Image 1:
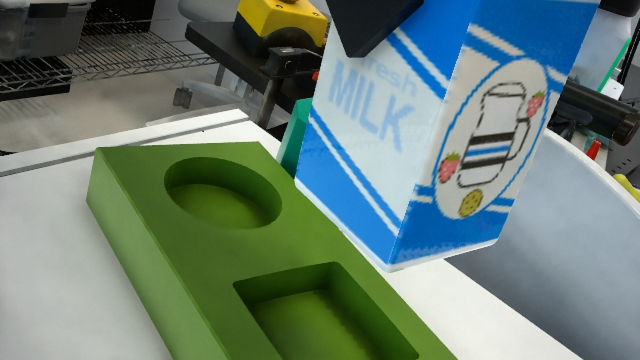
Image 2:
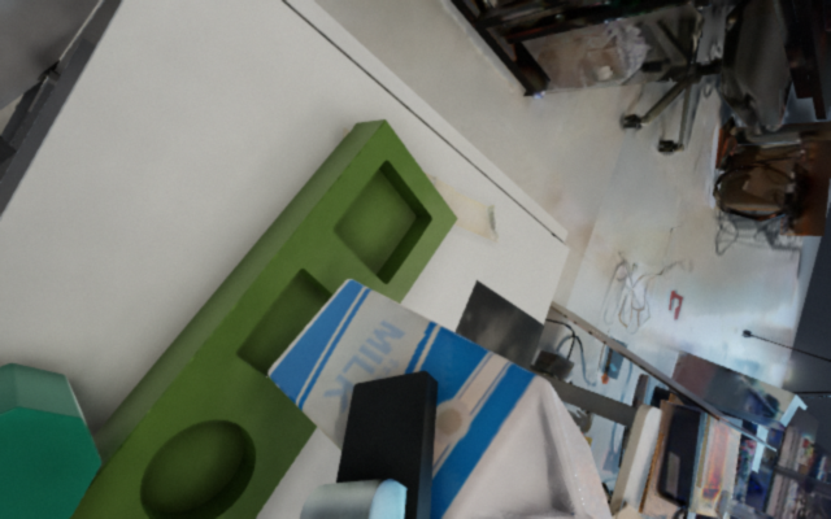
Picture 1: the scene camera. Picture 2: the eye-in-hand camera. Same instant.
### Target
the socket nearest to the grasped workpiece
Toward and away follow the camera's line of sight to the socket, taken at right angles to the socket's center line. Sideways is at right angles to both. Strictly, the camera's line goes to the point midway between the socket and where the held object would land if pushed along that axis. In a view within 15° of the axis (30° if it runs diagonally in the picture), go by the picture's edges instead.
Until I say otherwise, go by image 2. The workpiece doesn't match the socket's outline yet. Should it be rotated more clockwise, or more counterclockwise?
It should be rotated more counterclockwise.
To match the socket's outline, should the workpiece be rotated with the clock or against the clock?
against
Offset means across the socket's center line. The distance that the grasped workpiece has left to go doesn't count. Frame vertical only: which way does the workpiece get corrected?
Toward the bottom
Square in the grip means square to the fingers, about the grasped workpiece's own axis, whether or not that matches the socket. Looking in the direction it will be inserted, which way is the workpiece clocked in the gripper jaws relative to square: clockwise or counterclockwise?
Clockwise
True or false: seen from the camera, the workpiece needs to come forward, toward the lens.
False
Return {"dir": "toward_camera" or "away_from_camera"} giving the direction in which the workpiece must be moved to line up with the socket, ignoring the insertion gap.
{"dir": "away_from_camera"}
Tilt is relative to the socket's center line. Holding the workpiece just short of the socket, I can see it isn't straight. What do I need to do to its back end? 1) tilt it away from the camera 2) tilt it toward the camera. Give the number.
2
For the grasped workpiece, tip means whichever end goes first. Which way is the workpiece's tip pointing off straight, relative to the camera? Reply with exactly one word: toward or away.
toward
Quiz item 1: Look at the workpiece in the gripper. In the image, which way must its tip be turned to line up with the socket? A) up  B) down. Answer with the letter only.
B
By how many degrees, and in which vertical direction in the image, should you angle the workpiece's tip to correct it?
6° down
